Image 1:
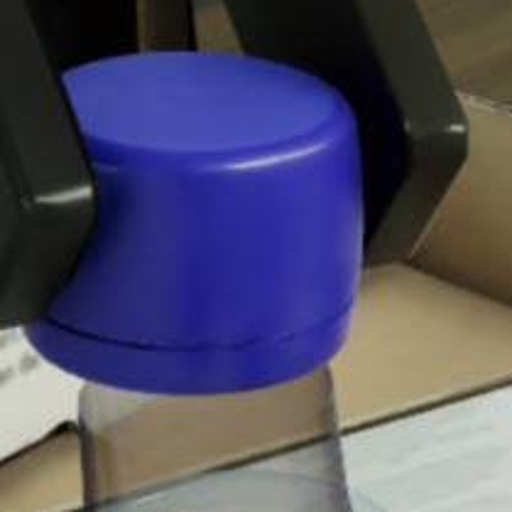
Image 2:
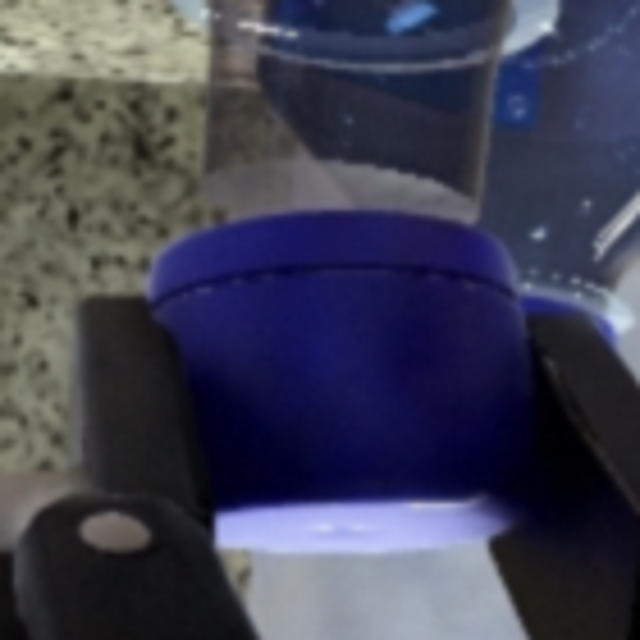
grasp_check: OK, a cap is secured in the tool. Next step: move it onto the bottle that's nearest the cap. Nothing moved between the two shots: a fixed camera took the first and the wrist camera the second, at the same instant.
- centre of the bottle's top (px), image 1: [205, 389]
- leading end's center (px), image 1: [186, 332]
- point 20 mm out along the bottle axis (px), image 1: [184, 188]
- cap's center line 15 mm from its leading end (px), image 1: [189, 173]
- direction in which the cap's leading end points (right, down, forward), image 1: [-0.04, 0.93, 0.37]
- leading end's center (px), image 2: [327, 260]
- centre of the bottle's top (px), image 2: [337, 203]
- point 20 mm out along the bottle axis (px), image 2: [313, 442]
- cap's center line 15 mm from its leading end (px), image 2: [336, 443]
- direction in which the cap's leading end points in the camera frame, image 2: [0.01, -0.94, 0.33]
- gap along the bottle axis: 5.3 mm
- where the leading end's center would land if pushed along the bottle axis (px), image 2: [333, 198]
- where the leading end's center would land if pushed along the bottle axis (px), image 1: [192, 384]

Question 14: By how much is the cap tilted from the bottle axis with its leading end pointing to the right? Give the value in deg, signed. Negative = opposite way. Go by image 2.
-8

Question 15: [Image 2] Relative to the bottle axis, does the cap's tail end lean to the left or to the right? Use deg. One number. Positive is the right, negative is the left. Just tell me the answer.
8

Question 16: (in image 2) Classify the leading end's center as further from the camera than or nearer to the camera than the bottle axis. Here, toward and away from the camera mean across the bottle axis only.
nearer

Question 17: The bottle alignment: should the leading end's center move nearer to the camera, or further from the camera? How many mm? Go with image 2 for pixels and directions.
further, 1.5 mm

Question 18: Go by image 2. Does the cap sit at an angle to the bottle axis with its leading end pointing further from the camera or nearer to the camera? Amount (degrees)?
further, 1 degree
